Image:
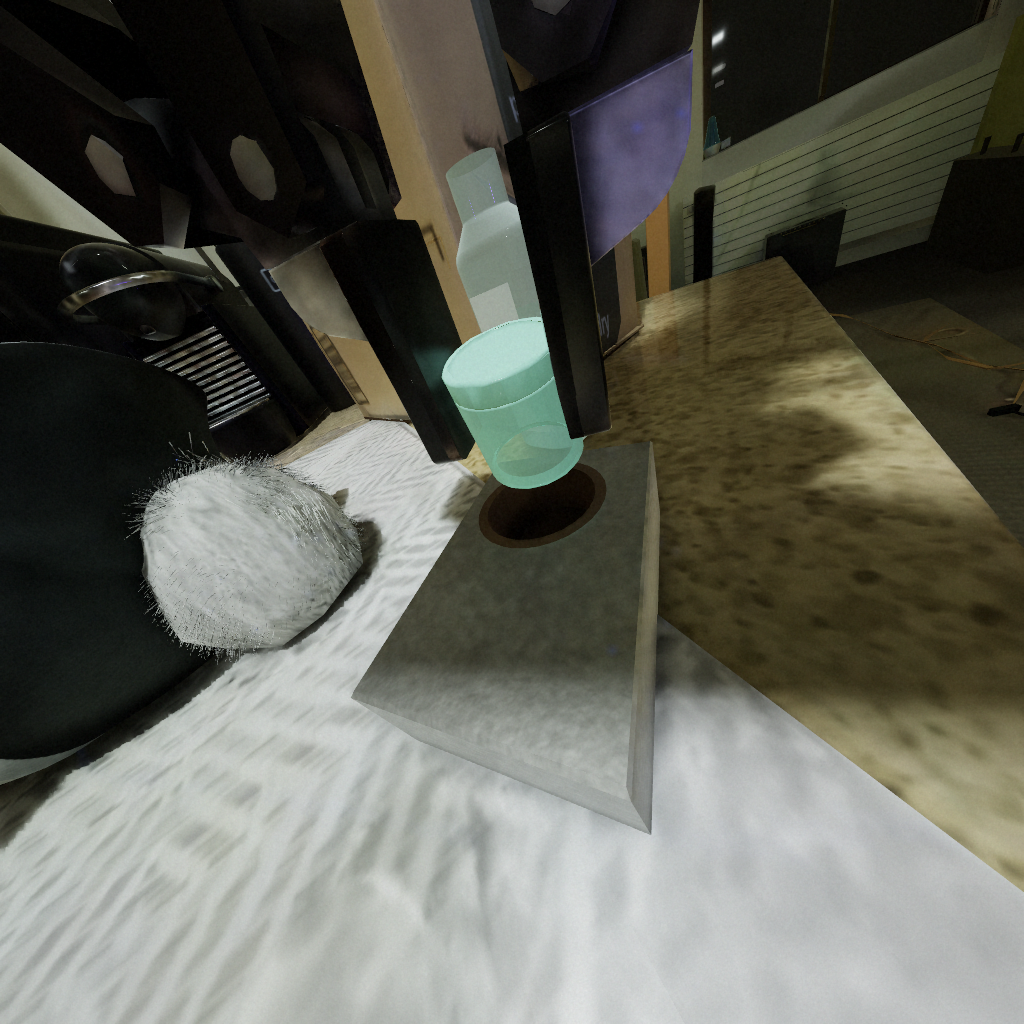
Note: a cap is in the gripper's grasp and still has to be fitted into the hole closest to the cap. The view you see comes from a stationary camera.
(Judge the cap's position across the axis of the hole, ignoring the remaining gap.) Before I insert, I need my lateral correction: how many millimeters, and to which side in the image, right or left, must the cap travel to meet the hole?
3.2 mm, left

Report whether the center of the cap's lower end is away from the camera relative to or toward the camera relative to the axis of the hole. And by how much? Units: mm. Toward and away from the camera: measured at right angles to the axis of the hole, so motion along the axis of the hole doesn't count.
2.0 mm away

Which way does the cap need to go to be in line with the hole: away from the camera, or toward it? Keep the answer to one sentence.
It needs to go toward the camera.

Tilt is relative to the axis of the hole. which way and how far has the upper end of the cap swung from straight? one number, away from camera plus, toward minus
-12°
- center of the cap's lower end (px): (535, 453)
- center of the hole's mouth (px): (538, 499)
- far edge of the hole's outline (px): (529, 473)
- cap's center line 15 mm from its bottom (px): (515, 399)
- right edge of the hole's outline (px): (592, 479)
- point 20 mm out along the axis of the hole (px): (511, 429)
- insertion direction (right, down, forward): [0.35, 0.74, 0.57]
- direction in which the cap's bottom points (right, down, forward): [0.33, 0.60, 0.73]
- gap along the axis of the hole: 11.3 mm
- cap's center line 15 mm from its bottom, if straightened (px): (514, 393)
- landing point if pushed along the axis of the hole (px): (549, 490)
